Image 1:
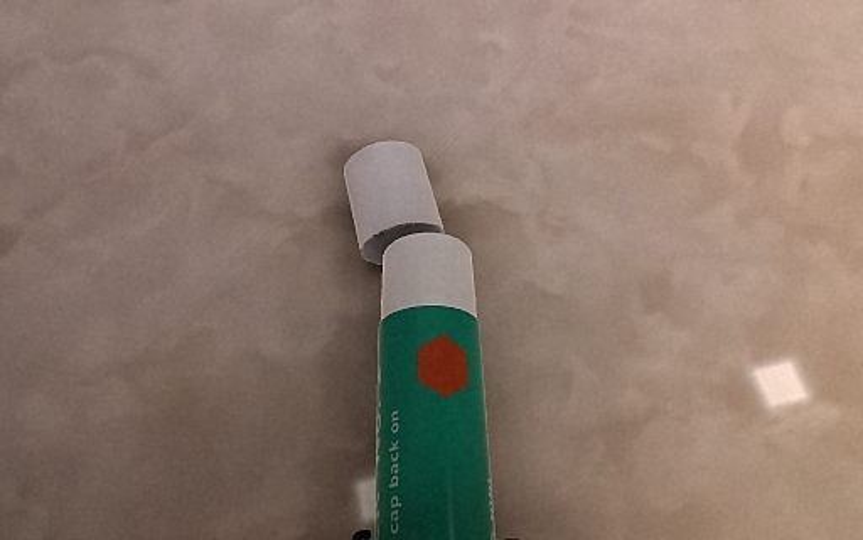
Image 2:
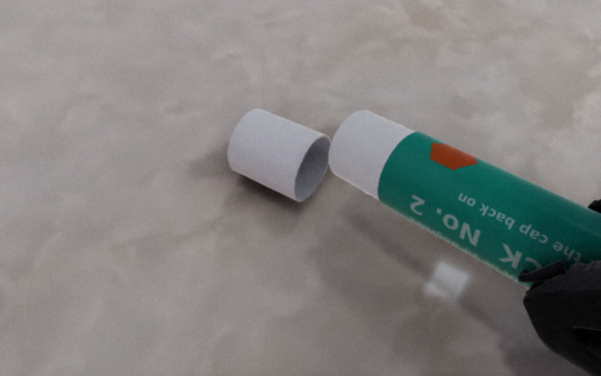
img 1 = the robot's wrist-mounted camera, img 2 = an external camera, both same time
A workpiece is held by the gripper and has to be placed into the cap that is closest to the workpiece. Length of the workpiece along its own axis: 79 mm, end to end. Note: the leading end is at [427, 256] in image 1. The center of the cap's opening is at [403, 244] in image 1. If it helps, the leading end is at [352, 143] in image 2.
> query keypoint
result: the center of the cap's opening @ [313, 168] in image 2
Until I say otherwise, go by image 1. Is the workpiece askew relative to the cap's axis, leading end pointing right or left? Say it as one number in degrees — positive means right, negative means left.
+12

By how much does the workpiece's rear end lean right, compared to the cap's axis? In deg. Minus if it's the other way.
-12

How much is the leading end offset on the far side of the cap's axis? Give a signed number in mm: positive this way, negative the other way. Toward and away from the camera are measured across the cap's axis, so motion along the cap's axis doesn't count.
-11.3

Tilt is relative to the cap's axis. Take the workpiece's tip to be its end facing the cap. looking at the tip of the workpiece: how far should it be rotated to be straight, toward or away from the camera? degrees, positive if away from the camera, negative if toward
-8°

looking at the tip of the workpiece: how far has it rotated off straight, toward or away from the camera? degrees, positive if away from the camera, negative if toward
+8°
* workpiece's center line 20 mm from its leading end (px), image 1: [429, 348]
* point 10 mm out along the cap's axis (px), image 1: [413, 284]
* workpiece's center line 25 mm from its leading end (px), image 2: [436, 186]
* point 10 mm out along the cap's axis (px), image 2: [345, 183]
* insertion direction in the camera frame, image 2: [-0.84, -0.39, 0.37]
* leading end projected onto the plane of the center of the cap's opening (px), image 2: [319, 129]
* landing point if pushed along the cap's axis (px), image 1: [416, 216]
